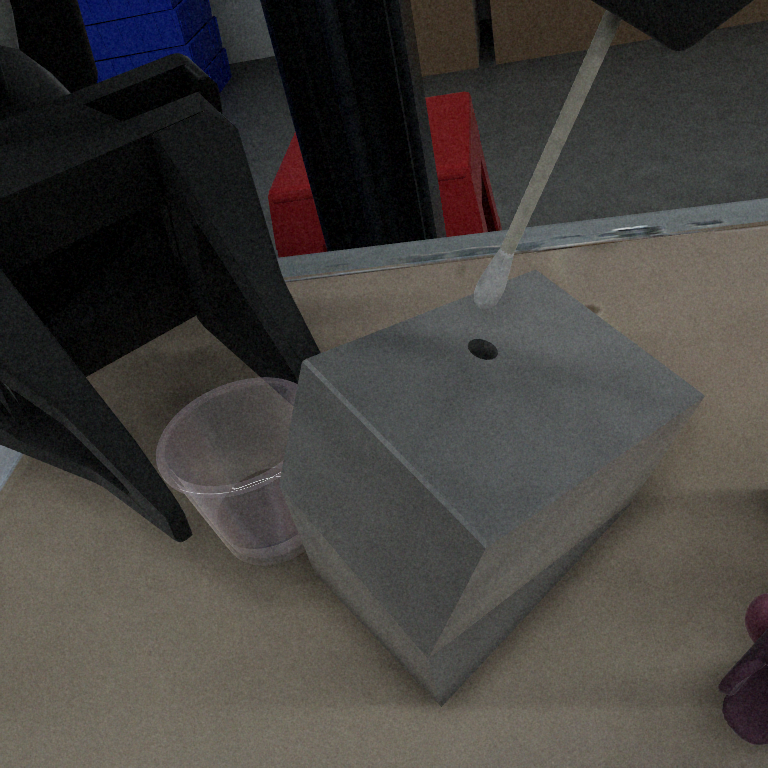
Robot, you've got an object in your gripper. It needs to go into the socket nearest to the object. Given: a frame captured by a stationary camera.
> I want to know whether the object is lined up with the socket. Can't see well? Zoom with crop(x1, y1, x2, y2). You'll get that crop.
crop(360, 190, 630, 460)
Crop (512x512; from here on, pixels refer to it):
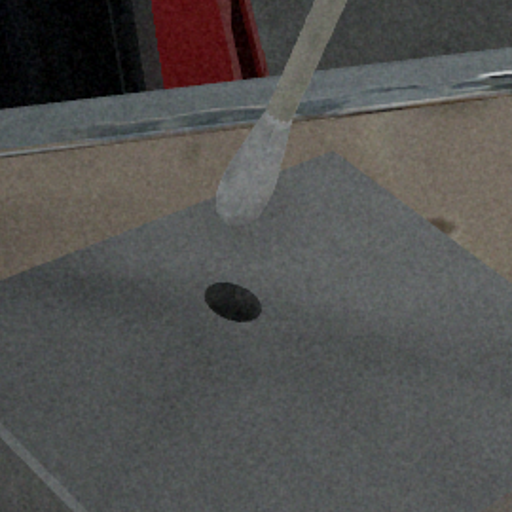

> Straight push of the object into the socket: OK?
Not yet. Swing the object's rear end 3° left and 5° to the far side, pivoting on its leading end. Shift the object 3.1 mm right and 3.9 mm to the far side. Then slide it straight in.
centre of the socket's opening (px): (232, 301)
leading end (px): (229, 224)
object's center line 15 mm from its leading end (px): (284, 103)
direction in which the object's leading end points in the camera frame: [-0.23, 0.64, 0.73]
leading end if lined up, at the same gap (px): (267, 214)
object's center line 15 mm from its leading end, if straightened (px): (278, 93)
